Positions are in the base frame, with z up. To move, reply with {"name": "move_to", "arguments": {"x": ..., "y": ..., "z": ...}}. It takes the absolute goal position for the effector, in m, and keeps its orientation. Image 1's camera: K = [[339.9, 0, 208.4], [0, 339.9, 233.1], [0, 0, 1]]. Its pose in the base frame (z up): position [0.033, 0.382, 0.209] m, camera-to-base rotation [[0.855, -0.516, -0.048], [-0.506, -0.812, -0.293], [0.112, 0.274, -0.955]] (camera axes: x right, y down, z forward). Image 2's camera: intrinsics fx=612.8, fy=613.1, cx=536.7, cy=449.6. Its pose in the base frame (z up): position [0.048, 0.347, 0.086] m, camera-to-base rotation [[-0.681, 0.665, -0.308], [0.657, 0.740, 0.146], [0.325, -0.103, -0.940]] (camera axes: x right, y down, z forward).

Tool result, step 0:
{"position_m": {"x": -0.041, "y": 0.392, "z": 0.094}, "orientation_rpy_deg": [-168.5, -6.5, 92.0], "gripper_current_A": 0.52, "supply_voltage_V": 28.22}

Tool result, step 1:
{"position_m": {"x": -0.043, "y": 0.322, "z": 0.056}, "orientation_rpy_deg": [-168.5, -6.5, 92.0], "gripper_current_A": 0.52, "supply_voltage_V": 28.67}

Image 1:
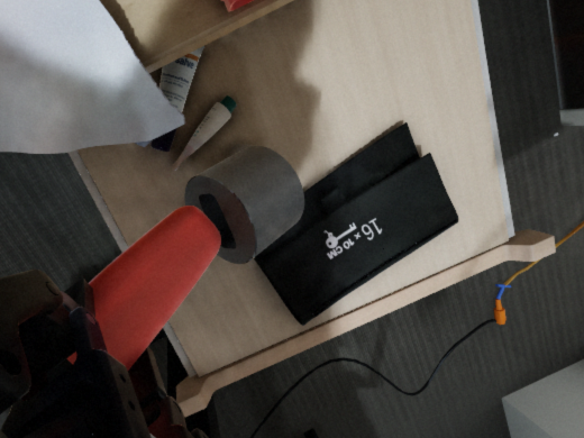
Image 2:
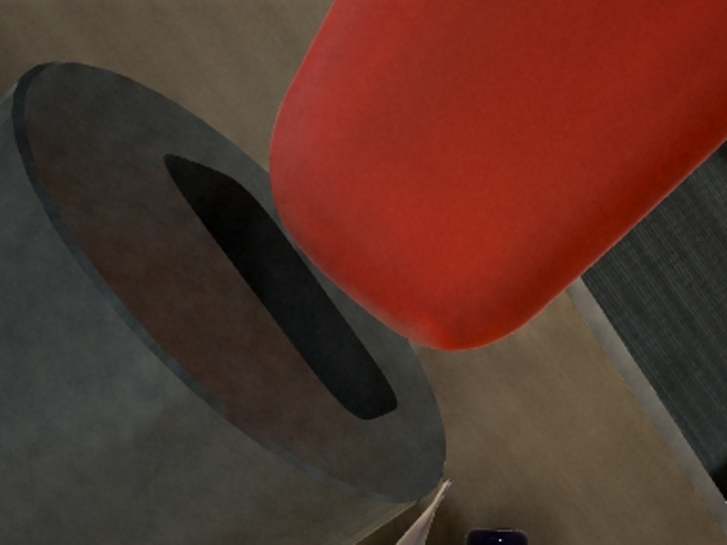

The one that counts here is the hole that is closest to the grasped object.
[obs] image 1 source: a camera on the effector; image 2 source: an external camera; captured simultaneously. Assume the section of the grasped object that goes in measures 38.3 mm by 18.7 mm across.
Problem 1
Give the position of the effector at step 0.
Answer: {"x": -0.041, "y": 0.392, "z": 0.094}
